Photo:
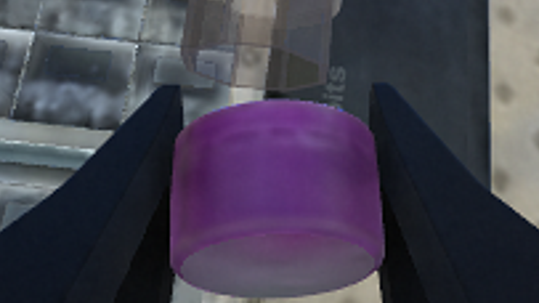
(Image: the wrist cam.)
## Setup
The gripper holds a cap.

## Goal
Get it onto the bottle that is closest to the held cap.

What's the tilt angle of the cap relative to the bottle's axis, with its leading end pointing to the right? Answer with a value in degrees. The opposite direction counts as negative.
-7

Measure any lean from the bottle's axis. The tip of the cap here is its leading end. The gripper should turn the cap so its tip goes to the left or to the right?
So the tip goes to the right.

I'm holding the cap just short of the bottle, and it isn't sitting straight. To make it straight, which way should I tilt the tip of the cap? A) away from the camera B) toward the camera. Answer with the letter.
B

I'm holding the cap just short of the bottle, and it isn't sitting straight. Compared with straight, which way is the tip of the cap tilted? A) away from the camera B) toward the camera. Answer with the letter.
A

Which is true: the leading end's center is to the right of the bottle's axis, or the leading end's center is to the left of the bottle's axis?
Right

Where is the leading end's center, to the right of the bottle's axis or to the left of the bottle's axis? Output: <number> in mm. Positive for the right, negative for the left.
4
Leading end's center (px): [274, 148]
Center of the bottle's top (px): [255, 68]
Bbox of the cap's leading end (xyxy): [173, 98, 374, 189]
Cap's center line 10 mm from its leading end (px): [276, 216]
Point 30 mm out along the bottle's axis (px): [230, 279]
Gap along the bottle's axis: 12 mm
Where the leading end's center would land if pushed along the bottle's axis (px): [281, 71]
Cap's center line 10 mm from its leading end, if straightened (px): [267, 219]
